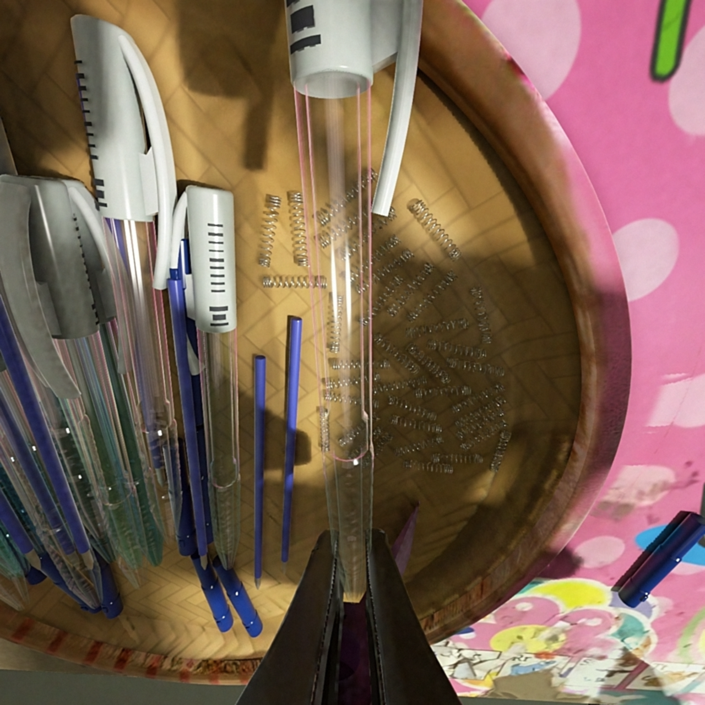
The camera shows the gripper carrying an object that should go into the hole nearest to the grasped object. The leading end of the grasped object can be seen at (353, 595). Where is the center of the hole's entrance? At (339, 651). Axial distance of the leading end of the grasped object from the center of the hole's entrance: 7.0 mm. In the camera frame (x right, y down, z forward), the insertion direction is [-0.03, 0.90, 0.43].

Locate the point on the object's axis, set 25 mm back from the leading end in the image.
(351, 533)

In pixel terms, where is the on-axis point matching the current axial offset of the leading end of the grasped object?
(340, 637)

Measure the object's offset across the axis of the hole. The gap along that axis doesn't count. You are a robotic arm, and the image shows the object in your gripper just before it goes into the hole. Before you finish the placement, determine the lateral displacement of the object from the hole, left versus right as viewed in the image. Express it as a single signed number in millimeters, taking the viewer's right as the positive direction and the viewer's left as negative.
+2.9 mm

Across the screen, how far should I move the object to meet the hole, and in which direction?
2.9 mm to the left

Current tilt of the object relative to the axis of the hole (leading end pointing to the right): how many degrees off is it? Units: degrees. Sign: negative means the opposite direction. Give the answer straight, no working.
3

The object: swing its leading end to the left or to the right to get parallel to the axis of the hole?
left

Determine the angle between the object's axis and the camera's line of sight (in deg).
28

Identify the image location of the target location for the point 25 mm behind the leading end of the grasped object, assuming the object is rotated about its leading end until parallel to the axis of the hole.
(357, 535)

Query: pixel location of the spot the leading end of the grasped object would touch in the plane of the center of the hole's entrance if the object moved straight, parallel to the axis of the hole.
(352, 610)

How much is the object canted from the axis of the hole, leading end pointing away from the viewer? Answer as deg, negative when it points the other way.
-1

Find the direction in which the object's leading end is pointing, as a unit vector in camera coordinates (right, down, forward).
[0.02, 0.91, 0.41]

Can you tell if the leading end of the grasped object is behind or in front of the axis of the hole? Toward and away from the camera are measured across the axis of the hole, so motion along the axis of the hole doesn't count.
behind

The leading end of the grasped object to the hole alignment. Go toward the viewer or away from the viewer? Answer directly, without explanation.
toward
